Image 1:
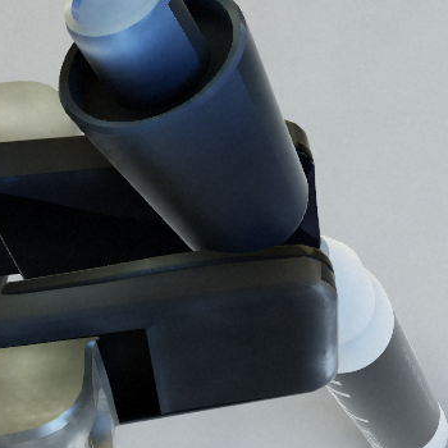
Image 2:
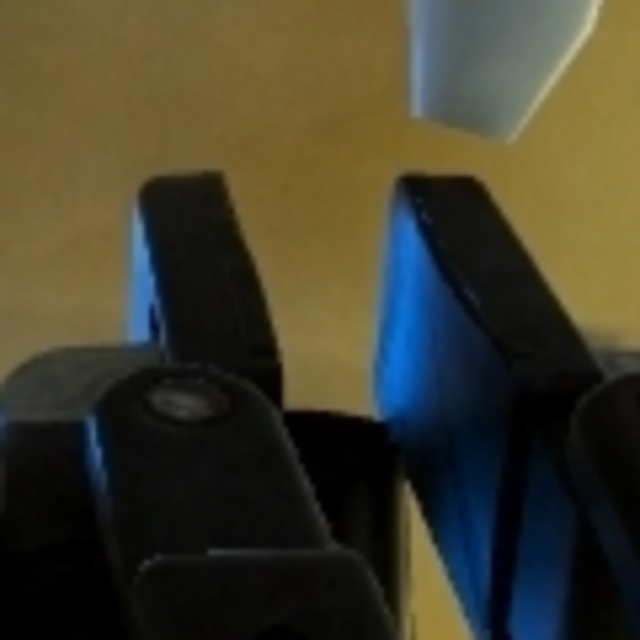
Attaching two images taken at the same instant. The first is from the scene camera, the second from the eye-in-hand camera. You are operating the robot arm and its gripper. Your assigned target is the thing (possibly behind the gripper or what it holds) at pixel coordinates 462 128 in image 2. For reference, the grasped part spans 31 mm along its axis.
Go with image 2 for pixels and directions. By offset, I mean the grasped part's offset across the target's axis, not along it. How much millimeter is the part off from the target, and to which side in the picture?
4.7 mm to the left
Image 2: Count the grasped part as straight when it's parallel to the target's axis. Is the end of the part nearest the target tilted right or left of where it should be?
left
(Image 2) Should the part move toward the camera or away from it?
away
